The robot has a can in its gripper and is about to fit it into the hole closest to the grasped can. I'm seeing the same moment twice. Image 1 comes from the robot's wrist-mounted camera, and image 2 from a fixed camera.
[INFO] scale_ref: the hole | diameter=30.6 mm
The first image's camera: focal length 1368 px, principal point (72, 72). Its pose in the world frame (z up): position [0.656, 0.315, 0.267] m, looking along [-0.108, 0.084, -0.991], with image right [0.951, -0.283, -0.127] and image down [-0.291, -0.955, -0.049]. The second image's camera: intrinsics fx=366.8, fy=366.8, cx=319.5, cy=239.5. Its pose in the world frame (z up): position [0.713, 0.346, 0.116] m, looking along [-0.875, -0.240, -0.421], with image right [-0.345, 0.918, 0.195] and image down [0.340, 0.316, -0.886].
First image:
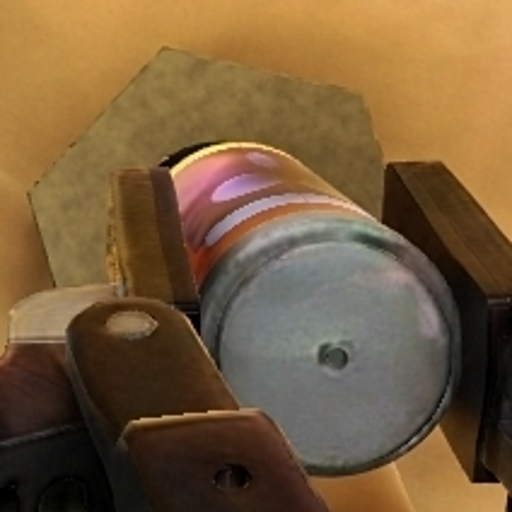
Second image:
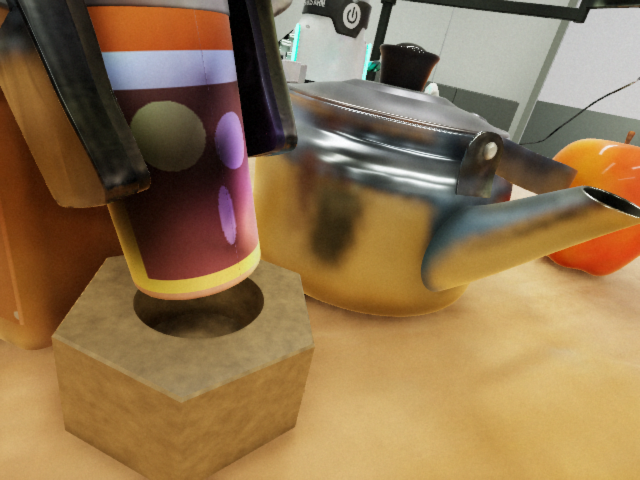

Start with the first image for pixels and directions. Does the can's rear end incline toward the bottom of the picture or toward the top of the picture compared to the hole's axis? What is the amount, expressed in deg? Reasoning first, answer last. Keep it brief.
Leading end at (238, 234)
50 mm back along its center line: (305, 344)
If it were straight, that would be at (235, 266)
The difference has a component of 77.5 px toward the bottom of the picture
At about 9.44 px/mm, that's 77.5 / 9.44 = 8.2 mm
Its rear end leans asin(8.2 / 50) = 9° that way, so its leading end points toward the top of the picture
Answer: 9 degrees down
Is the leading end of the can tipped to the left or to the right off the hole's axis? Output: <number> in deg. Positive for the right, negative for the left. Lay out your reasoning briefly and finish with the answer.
Leading end at (238, 234)
50 mm back along its center line: (305, 344)
If it were straight, that would be at (235, 266)
The difference has a component of 70.0 px to the right
At about 9.47 px/mm, that's 70.0 / 9.47 = 7.4 mm
Its rear end leans asin(7.4 / 50) = 9° that way, so its leading end points to the left
Answer: -9
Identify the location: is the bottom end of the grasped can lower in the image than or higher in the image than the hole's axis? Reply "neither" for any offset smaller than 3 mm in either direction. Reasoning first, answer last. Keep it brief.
Leading end at (238, 234), hole at (222, 240)
Gap along the axis ≈ 10.1 mm
Pushed straight in, it lands at (238, 230)
Its miss has a component of 10.7 px toward the top of the picture
Scale that way ≈ 6.68 px/mm
Offset = 10.7 / 6.68 = 1.6 mm
Answer: neither
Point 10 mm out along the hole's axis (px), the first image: (220, 245)
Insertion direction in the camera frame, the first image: [0.13, 0.05, 0.99]
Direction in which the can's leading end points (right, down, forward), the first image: [-0.02, -0.11, 0.99]
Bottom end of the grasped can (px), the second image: (200, 268)
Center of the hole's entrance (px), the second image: (202, 297)
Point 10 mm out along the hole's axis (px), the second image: (204, 262)
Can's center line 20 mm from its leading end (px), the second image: (183, 184)
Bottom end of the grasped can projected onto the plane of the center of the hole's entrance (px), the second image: (197, 304)
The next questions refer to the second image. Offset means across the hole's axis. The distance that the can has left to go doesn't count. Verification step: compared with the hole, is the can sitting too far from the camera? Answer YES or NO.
NO
